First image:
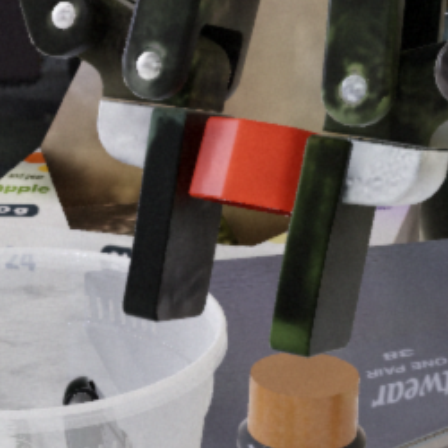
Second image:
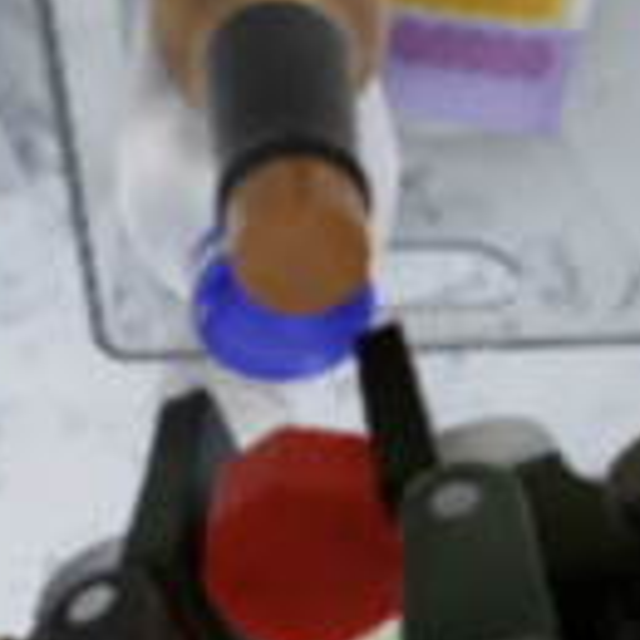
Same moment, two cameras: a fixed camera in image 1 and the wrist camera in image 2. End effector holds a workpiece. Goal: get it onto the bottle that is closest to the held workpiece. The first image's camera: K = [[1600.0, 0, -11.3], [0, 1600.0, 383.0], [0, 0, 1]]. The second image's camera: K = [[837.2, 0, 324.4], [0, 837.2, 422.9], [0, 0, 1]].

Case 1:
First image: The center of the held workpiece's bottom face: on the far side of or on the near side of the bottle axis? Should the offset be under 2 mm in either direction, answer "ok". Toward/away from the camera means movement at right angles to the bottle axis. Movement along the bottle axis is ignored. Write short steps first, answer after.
The first image: leading end at [256, 208], bottle at [304, 373]
The second image: leading end at [310, 509], bottle at [301, 262]
Let g be the gap along the axis, d the offset away from the first image's camera, and s the offset to the right in the first image
s ≈ -9.9 mm
In the first image it looks 28.6 mm out along the axis: 0.91 g + 0.42 d + 0.01 s = 28.6
In the second image it looks 30.0 mm out along the axis: 0.62 g - 0.65 d - 0.45 s = 30.0
Solving: g = 34.5 mm, d = -6.4 mm
Answer: Near side

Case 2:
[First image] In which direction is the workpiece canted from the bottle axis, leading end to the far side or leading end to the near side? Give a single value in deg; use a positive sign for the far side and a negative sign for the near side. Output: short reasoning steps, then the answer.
If it were straight, the workpiece would be seen about 71° from end-on
It's seen about 92° from end-on
Its rear end leans 92 - 71 = 21° to the far side, so its leading end points to the near side
Answer: -21

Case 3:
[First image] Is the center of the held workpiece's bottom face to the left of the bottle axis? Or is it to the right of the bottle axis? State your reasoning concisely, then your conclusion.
Leading end at [256, 208], bottle at [304, 373]
Gap along the axis ≈ 34.6 mm
Pushed straight on, it lands at [250, 386]
Its miss has a component of 53.9 px left
Scale that way ≈ 5.46 px/mm
Offset = 53.9 / 5.46 = 9.9 mm
Answer: Left
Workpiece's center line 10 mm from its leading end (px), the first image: [268, 152]
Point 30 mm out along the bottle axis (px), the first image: [312, 222]
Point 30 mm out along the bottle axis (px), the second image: [329, 419]
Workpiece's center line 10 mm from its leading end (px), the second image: [308, 556]
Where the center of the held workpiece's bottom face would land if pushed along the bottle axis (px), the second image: [283, 324]

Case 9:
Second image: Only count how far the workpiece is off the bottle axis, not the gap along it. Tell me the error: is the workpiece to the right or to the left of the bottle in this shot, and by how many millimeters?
To the left, 4.1 millimeters

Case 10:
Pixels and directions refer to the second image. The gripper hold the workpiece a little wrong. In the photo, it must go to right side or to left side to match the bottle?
Right side
